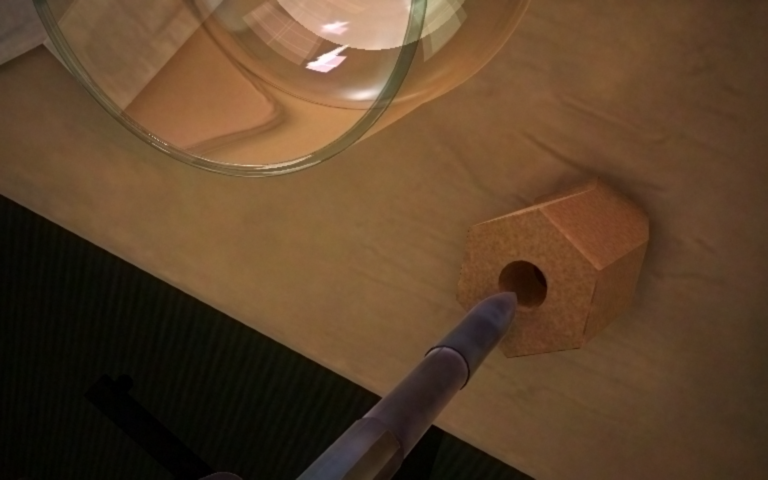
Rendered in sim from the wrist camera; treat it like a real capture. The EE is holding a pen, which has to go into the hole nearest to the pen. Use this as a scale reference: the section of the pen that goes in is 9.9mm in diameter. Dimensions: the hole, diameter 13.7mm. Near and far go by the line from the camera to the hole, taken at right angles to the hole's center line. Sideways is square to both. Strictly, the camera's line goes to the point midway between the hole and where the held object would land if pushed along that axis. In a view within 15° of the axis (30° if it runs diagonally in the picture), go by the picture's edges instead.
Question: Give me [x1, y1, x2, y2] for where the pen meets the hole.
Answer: [410, 200, 570, 360]
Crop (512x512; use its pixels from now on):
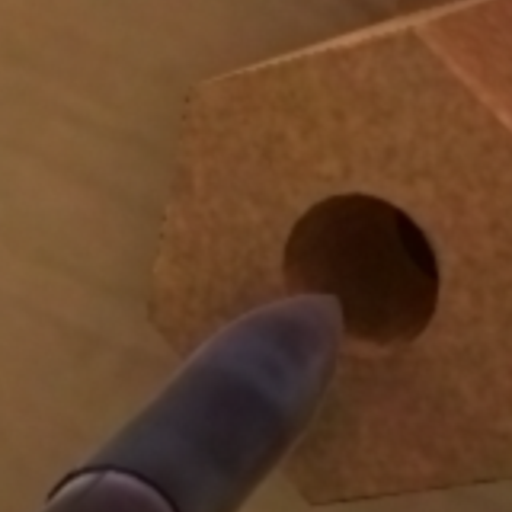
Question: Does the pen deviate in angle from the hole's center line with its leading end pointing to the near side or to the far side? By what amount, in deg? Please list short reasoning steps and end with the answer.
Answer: Leading end at (332, 302)
30 mm back along its center line: (217, 428)
If it were straight, that would be at (147, 404)
The difference has a component of 45.7 px to the near side
At about 12.0 px/mm, that's 45.7 / 12.0 = 3.8 mm
Its rear end leans asin(3.8 / 30) = 7° that way, so its leading end points to the far side
=> 7° to the far side
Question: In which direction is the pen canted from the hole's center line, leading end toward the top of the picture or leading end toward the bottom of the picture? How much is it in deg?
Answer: 7° up
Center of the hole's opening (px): (359, 275)
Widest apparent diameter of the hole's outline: 169 px
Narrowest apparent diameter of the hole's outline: 150 px
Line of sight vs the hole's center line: 28°
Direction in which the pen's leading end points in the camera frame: [0.42, -0.22, 0.88]
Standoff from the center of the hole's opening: 2.4 mm
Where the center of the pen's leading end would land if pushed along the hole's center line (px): (345, 295)
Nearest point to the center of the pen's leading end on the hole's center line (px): (346, 282)
